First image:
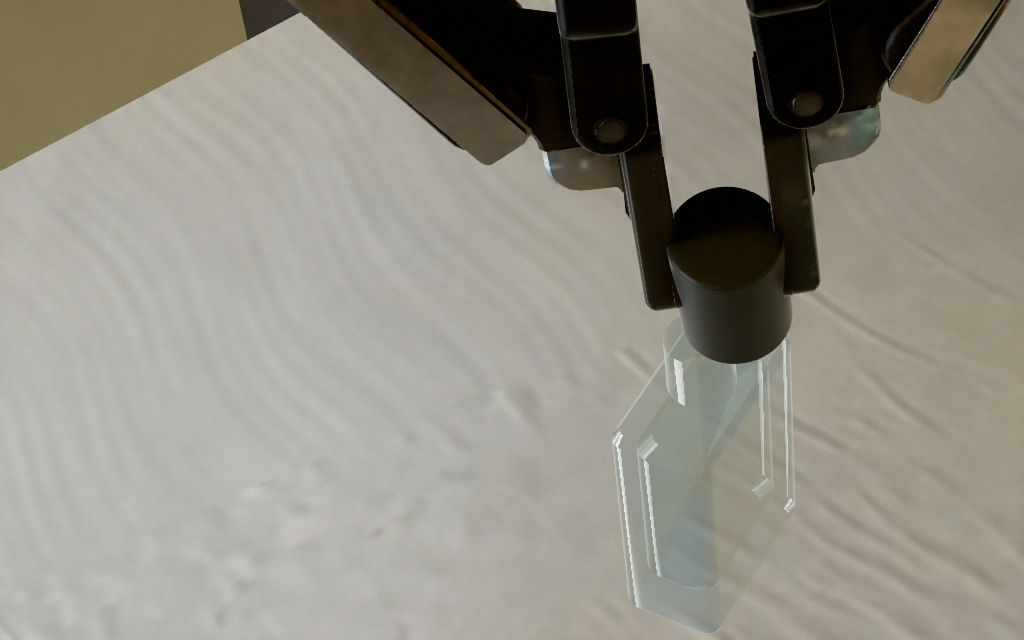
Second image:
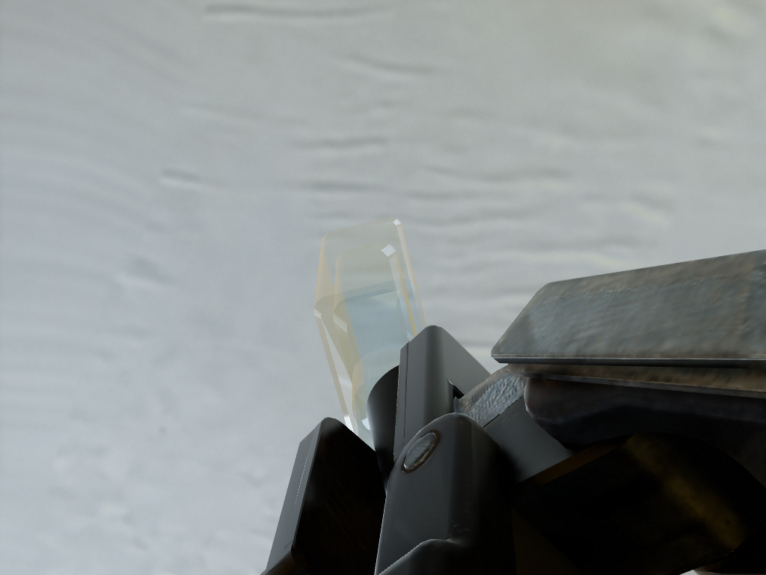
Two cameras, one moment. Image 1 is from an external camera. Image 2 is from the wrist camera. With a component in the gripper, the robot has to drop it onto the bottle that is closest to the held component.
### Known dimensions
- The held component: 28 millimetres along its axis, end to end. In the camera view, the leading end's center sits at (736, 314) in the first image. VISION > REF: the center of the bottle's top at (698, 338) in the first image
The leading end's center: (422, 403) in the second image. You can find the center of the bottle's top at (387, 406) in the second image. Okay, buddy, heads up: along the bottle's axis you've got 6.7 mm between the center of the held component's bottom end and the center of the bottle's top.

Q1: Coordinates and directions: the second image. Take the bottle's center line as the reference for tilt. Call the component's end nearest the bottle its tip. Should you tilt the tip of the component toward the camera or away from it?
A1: away
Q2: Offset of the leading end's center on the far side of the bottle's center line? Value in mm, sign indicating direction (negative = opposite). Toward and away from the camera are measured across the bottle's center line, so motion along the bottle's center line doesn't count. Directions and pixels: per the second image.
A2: -3
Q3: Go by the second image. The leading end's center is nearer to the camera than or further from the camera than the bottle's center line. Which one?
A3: nearer
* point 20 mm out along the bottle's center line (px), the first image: (693, 258)
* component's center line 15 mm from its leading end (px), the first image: (729, 272)
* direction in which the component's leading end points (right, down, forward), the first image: [0.15, 0.46, 0.87]
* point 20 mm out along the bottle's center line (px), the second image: (392, 465)
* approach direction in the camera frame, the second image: [-0.04, -0.32, 0.95]
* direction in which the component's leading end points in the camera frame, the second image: [-0.17, -0.52, 0.84]
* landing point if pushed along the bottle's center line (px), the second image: (419, 386)
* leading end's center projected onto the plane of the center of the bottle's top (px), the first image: (737, 340)
